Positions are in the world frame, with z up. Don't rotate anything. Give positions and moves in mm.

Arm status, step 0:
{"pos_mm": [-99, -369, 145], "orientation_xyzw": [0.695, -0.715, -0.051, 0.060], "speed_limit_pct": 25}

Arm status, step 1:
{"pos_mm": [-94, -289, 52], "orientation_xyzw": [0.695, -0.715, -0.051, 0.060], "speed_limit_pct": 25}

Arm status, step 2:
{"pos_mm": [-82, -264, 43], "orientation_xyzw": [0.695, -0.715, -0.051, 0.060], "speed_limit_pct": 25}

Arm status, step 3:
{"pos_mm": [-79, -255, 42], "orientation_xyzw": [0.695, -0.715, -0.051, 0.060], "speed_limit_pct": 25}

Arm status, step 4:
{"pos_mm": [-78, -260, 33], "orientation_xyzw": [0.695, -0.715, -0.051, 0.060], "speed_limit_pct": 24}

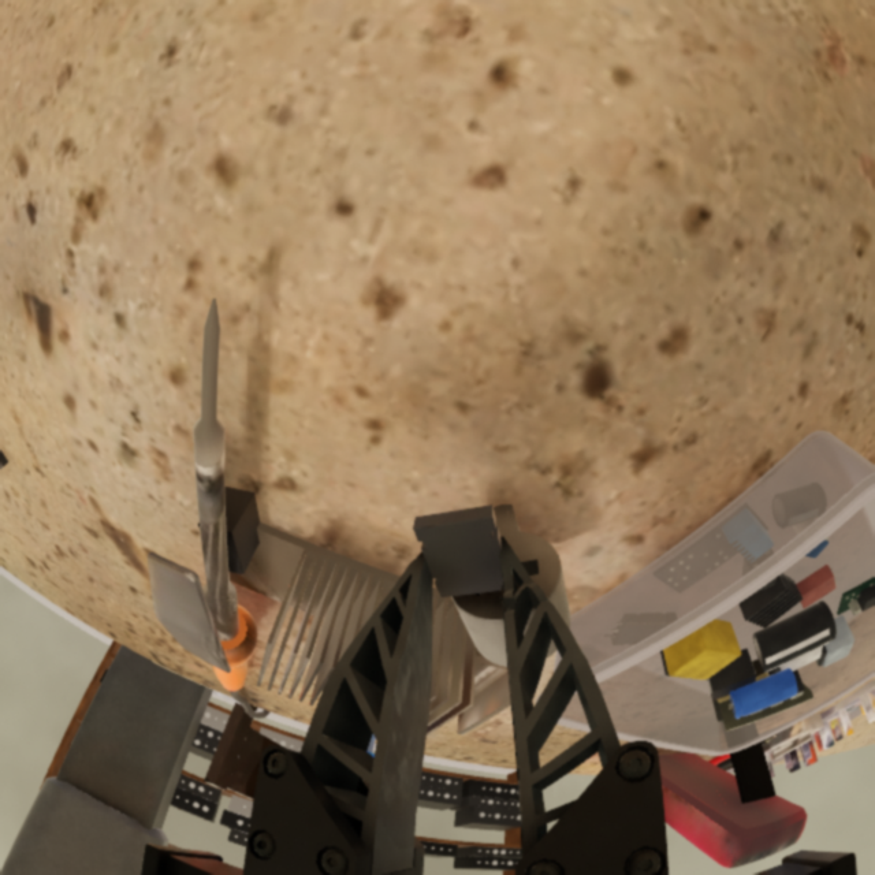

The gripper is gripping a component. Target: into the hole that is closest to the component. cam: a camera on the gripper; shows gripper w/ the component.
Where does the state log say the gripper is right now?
[-78, -260, 33]
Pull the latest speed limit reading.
24%
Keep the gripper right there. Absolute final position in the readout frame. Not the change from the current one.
[-78, -260, 33]
